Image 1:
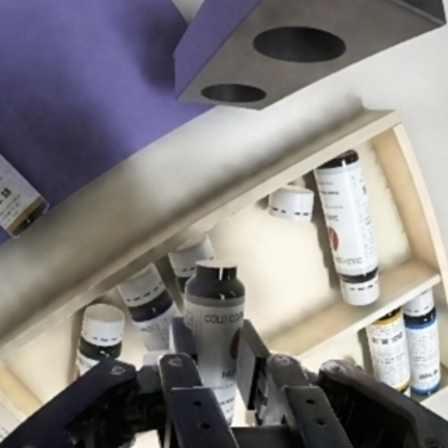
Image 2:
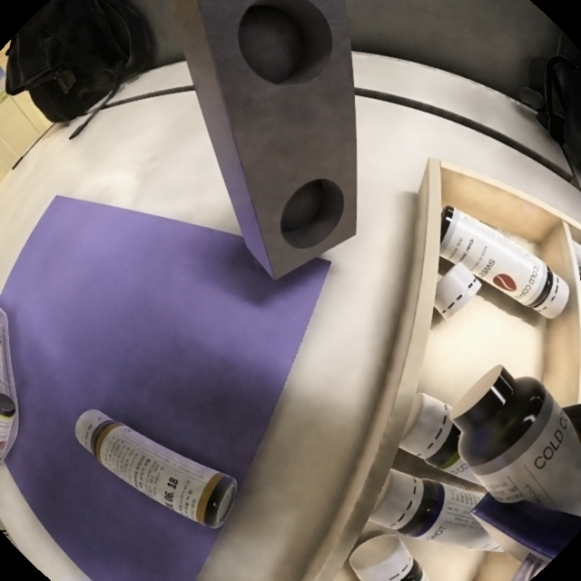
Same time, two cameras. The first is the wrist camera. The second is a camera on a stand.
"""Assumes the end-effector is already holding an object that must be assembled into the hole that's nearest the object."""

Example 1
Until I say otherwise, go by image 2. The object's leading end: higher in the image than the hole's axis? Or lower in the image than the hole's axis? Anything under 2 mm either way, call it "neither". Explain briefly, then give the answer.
Leading end at (475, 391), hole at (314, 215)
Gap along the axis ≈ 65.8 mm
Pushed straight in, it lands at (304, 230)
Its miss has a component of 18.1 px toward the bottom of the picture
Scale that way ≈ 3.14 px/mm
Offset = 18.1 / 3.14 = 5.8 mm
Final answer: lower
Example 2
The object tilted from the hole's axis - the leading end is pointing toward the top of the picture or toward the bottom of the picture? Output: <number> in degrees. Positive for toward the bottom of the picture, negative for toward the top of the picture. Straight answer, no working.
-1
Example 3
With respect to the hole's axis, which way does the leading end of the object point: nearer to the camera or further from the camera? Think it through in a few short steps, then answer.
Leading end at (475, 391)
20 mm back along its center line: (524, 449)
If it were straight, that would be at (527, 450)
The difference has a component of 2.4 px further from the camera
At about 1.68 px/mm, that's 2.4 / 1.68 = 1.4 mm
Its tail end leans asin(1.4 / 20) = 4° that way, so its leading end points nearer to the camera
Final answer: nearer
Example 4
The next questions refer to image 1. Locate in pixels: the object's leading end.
(216, 263)
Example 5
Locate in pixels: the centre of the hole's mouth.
(233, 93)
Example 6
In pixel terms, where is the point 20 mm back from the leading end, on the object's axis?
(214, 313)
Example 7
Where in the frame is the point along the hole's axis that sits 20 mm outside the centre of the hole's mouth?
(233, 144)
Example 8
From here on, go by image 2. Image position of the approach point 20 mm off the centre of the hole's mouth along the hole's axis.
(358, 248)
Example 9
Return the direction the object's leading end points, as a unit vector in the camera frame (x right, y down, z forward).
[-0.56, -0.64, 0.53]
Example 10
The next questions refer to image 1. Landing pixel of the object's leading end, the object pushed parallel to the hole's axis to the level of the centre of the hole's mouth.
(219, 95)
